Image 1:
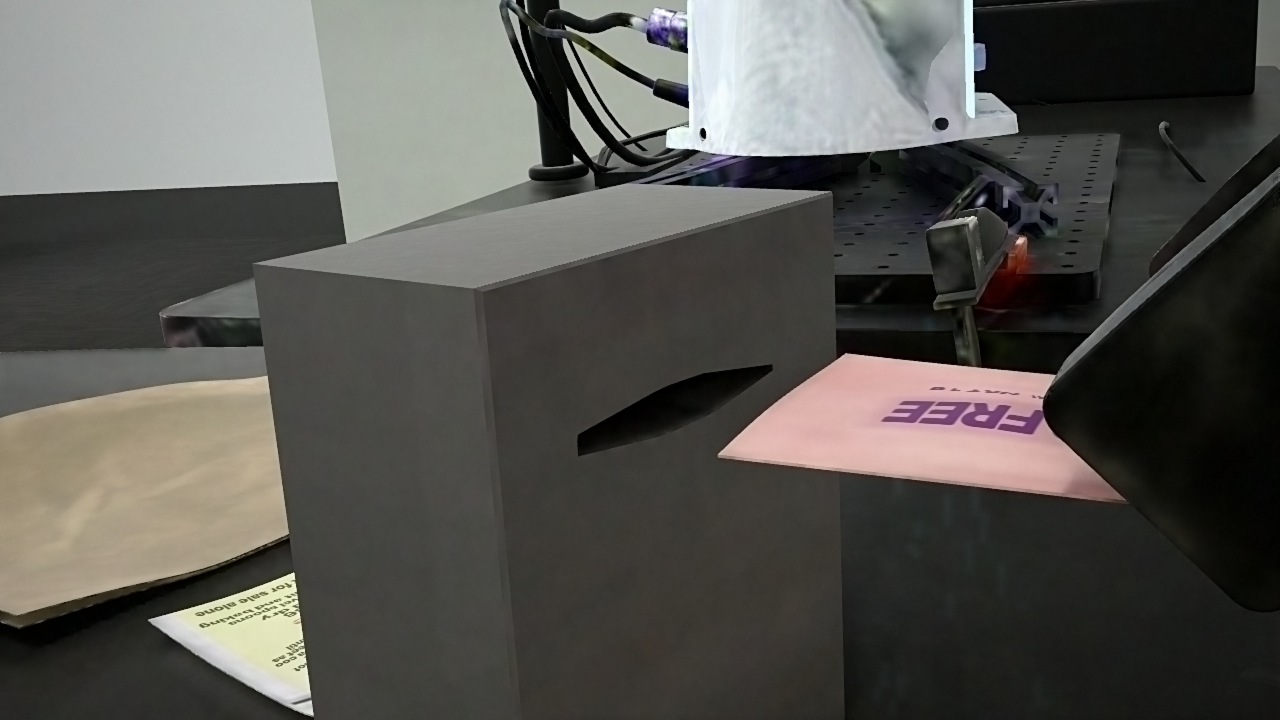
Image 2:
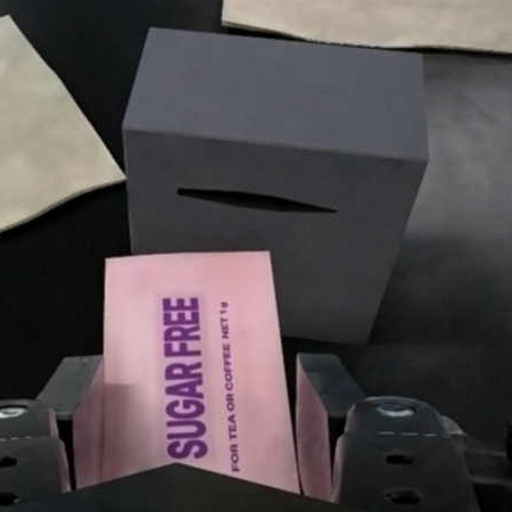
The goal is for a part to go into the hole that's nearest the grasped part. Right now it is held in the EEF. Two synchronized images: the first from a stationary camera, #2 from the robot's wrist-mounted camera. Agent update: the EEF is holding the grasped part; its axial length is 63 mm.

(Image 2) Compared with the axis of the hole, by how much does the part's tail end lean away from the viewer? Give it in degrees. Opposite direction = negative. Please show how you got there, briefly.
If it were straight, the part would be seen about 54° from end-on
It's seen about 56° from end-on
Its tail end leans 56 - 54 = 2° away from the viewer, so its leading end points toward the viewer
So: 2
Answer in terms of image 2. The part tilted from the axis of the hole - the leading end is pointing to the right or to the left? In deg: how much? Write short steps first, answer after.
Leading end at [187, 253]
30 mm back along its center line: [194, 384]
If it were straight, that would be at [164, 380]
The difference has a component of 29.4 px to the right
At about 5.26 px/mm, that's 29.4 / 5.26 = 5.6 mm
Its tail end leans asin(5.6 / 30) = 11° that way, so its leading end points to the left
So: 11° left
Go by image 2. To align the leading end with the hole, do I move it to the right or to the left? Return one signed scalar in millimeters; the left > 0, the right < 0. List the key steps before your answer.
Leading end at [187, 253], hole at [256, 201]
Gap along the axis ≈ 22.8 mm
Pushed straight in, it lands at [201, 174]
Its miss has a component of 57.9 px to the left
Scale that way ≈ 4.28 px/mm
Offset = 57.9 / 4.28 = 13.5 mm
So: -13.5
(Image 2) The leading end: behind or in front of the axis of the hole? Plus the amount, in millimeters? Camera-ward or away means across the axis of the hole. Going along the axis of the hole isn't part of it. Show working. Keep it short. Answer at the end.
Image 2: leading end at [187, 253], hole at [256, 201]
Image 1: leading end at [786, 397], hole at [684, 403]
Let g be the gap along the axis, d the offset away from image 2's camera, and s the offset to the right in image 2
s ≈ -13.5 mm
In image 2 it looks 12.7 mm out along the axis: 0.77 g + 0.64 d + 0.03 s = 12.7
In image 1 it looks -2.3 mm across the axis (down is positive): 0.95 d - 0.3 s = -2.3
Solving: g = 22.6 mm, d = -6.7 mm
So: 6.7 mm in front
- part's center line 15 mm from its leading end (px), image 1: [937, 415]
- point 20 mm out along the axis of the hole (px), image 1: [832, 428]
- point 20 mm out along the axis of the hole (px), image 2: [248, 270]
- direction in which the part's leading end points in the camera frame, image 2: [-0.04, -0.78, 0.63]
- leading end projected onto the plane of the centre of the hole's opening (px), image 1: [608, 369]
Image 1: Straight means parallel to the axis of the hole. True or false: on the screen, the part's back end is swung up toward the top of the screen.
True
